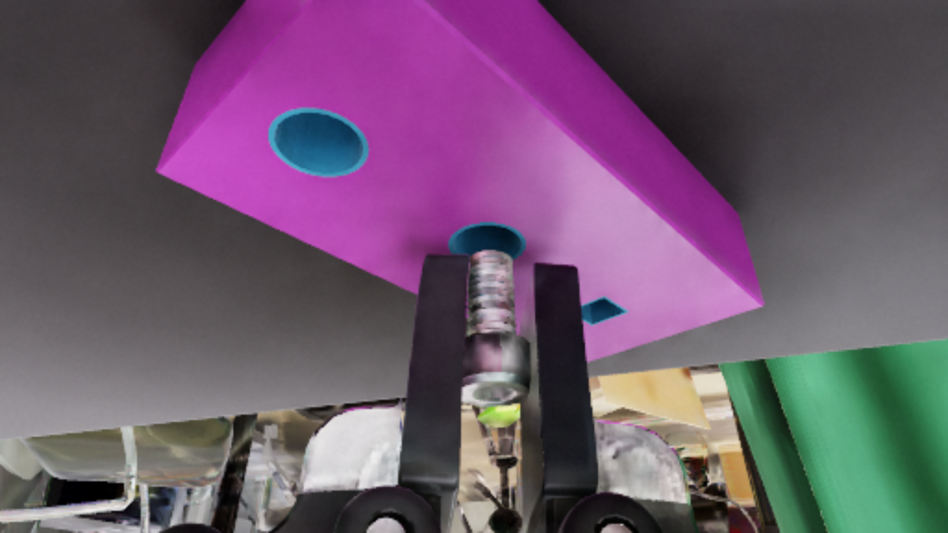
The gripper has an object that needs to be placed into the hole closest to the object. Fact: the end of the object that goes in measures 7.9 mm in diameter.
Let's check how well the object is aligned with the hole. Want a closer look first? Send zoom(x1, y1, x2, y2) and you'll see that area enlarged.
zoom(400, 160, 660, 420)
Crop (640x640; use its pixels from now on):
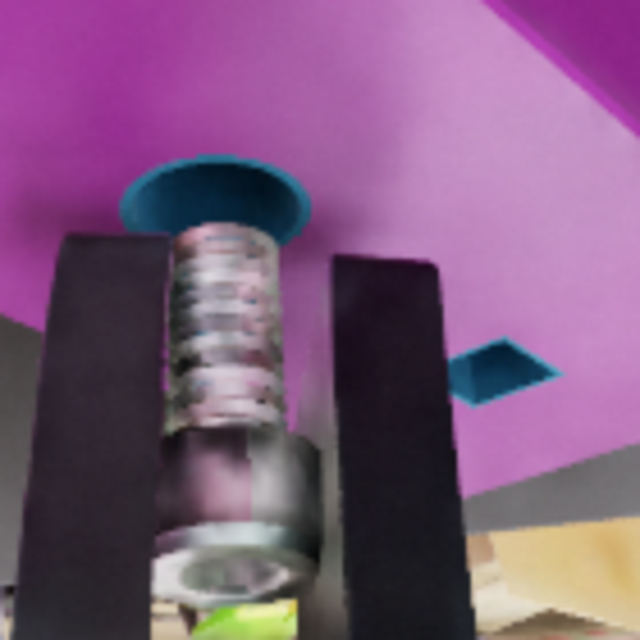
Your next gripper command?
Shift the object 2.7 mm nearer to the camera. Then slide it straight in.
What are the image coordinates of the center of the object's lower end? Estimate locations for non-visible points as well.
[221, 254]
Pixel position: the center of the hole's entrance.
[215, 211]
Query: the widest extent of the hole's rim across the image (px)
170
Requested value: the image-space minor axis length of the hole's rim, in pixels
94
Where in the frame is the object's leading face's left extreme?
[164, 256]
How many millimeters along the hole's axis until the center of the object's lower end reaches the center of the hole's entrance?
1.9 mm
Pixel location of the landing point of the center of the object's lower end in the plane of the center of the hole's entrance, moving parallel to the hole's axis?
[221, 232]
